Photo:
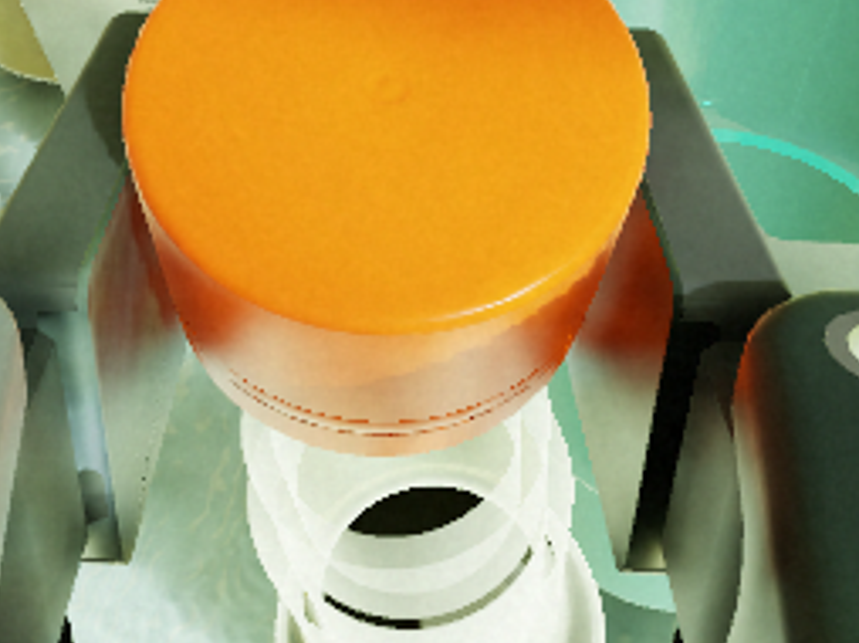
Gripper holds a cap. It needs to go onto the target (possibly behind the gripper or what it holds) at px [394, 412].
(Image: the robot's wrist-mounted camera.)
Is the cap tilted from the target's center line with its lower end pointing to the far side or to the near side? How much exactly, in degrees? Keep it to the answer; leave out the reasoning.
5 degrees to the far side
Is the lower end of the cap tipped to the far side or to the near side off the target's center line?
Far side
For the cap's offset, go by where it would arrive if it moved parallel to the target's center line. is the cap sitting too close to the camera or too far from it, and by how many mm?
too far from the camera, 6.7 mm
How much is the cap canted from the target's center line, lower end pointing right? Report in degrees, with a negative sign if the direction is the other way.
-5
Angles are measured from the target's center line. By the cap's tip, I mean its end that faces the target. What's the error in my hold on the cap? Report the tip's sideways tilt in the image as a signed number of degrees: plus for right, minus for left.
-5°
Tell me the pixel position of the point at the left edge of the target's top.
x=240, y=442
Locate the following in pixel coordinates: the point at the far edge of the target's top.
x=370, y=279
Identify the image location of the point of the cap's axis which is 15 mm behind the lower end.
x=385, y=151
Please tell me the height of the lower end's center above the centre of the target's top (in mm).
14.3
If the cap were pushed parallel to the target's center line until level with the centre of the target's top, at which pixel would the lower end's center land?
x=396, y=339
